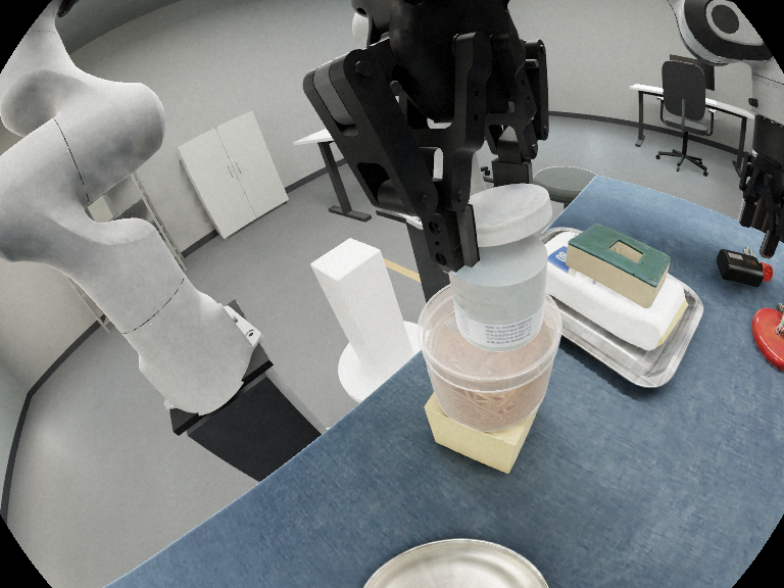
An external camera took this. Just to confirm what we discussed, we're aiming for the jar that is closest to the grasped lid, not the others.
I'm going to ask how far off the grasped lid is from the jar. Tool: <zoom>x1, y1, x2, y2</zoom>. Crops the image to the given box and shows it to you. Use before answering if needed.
<zoom>400, 160, 600, 360</zoom>
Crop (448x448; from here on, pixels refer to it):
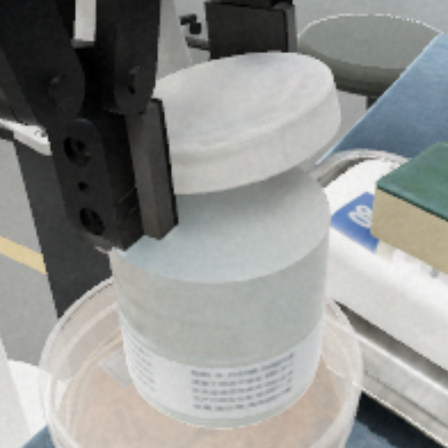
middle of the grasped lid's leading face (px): [227, 136]
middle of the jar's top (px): [216, 207]
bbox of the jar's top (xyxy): [103, 149, 329, 281]
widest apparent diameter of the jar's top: 227 px
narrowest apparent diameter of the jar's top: 131 px
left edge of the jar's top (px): [102, 212]
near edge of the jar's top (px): [218, 283]
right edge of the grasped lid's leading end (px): [339, 111]
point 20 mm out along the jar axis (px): [209, 121]
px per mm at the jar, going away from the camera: 2.7
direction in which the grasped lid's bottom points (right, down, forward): [0.39, 0.79, 0.47]
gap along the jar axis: 7.0 mm
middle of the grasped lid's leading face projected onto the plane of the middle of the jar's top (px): [229, 163]
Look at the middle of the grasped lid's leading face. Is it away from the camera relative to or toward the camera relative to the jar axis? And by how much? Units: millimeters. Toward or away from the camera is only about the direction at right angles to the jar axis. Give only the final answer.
17.6 mm away
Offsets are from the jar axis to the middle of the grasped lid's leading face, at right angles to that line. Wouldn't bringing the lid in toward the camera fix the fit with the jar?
Yes
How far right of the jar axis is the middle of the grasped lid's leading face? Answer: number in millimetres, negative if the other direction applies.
3.5
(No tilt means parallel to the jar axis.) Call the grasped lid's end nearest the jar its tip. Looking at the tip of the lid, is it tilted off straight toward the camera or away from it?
Toward
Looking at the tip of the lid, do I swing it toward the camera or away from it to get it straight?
Away
